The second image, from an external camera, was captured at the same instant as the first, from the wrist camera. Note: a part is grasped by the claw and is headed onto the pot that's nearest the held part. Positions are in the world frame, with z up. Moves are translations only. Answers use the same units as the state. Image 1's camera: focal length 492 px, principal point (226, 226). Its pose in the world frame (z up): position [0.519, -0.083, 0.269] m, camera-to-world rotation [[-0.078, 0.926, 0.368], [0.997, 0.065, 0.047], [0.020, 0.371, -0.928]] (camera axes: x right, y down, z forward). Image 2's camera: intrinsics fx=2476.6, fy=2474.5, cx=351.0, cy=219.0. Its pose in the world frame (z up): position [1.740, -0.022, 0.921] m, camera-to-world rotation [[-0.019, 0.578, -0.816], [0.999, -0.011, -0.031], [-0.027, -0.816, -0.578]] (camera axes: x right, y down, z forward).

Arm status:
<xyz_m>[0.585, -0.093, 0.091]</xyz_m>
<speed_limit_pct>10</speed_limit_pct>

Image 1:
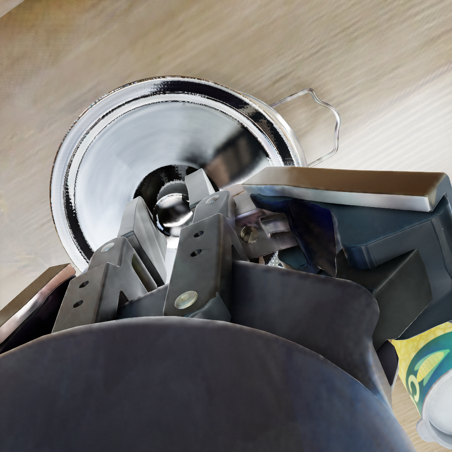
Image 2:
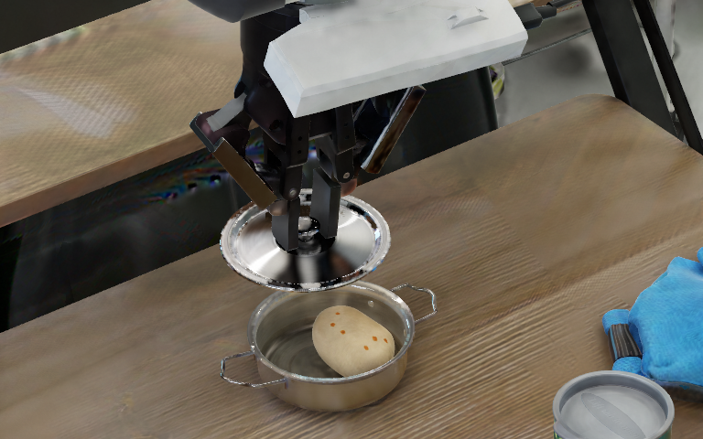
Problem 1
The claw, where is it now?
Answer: [0.585, -0.093, 0.091]
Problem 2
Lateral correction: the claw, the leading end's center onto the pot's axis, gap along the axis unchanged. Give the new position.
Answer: [0.594, -0.080, 0.091]
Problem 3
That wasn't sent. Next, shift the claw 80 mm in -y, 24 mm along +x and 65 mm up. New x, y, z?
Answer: [0.609, -0.173, 0.156]
